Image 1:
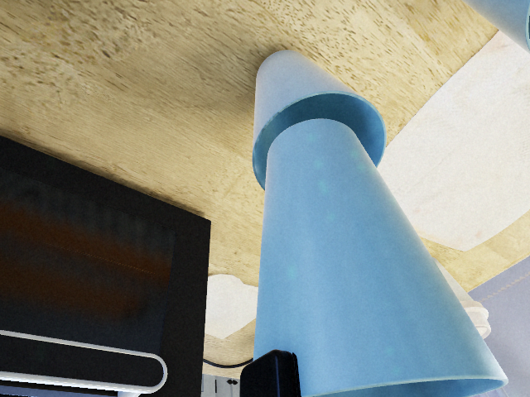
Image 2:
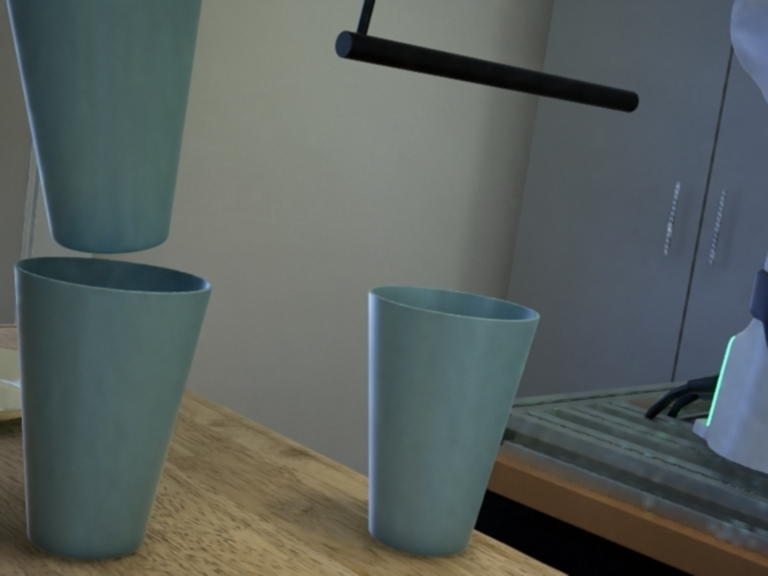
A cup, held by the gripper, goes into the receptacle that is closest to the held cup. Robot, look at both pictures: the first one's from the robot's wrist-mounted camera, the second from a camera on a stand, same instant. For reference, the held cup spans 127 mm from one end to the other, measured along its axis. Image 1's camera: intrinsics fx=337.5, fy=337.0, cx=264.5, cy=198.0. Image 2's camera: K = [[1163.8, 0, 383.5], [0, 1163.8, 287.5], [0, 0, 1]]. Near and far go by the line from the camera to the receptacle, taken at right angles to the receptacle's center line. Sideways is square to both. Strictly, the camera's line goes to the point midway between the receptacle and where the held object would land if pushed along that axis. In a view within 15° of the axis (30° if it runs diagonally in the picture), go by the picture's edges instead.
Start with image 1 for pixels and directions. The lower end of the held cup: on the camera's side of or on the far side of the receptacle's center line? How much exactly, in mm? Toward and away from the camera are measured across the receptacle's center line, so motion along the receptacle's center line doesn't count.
15.7 mm to the camera's side

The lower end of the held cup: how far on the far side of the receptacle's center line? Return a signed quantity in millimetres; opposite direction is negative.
-15.7

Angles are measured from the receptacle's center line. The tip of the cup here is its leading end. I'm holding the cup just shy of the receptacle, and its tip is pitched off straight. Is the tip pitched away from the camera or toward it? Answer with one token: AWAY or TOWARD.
TOWARD

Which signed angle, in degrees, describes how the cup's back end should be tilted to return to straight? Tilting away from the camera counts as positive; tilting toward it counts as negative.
-9°

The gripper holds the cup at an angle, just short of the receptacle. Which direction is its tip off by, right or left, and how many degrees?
Right, 7 degrees

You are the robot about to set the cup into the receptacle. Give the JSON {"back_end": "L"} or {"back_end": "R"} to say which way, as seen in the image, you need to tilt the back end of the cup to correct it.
{"back_end": "R"}

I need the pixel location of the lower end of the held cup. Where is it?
x=311, y=152

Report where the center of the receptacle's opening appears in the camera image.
x=320, y=156

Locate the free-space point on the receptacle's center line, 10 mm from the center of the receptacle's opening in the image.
x=324, y=165

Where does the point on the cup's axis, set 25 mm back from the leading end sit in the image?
x=319, y=185

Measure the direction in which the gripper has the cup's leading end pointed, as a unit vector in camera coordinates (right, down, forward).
[-0.09, -0.79, 0.61]

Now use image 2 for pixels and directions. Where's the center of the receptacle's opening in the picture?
x=115, y=273

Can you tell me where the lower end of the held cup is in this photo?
x=110, y=239

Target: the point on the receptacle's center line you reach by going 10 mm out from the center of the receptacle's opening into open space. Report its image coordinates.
x=118, y=252

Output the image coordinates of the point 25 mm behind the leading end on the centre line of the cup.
x=109, y=186

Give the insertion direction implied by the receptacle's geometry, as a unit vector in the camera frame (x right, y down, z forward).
[-0.14, 0.98, 0.14]

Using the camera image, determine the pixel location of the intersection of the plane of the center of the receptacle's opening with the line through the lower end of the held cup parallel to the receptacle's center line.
x=107, y=267

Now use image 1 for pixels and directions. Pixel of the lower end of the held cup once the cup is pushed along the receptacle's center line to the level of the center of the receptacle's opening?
x=306, y=140

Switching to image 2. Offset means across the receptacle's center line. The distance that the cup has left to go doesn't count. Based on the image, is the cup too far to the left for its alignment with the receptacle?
Yes

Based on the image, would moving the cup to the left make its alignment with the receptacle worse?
Yes
